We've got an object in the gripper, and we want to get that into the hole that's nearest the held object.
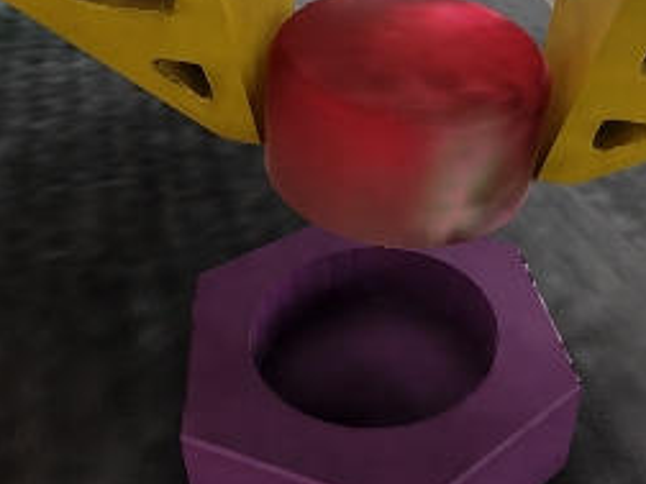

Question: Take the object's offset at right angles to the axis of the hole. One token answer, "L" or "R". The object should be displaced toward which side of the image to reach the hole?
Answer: L
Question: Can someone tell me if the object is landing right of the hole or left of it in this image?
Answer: It's landing right of it.
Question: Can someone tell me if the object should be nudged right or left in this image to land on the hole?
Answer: It should be nudged left.
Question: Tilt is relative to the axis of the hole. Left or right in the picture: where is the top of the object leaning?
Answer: Right
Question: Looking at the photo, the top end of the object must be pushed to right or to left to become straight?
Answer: left
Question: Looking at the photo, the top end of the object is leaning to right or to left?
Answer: right
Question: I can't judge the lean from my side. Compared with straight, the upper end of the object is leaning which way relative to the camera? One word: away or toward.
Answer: toward
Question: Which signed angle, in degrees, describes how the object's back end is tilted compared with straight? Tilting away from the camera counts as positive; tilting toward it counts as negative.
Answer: -3°
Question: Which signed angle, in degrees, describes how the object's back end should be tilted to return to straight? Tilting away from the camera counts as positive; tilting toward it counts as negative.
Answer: +3°
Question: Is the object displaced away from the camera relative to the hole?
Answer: Yes
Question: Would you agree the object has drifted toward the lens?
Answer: No
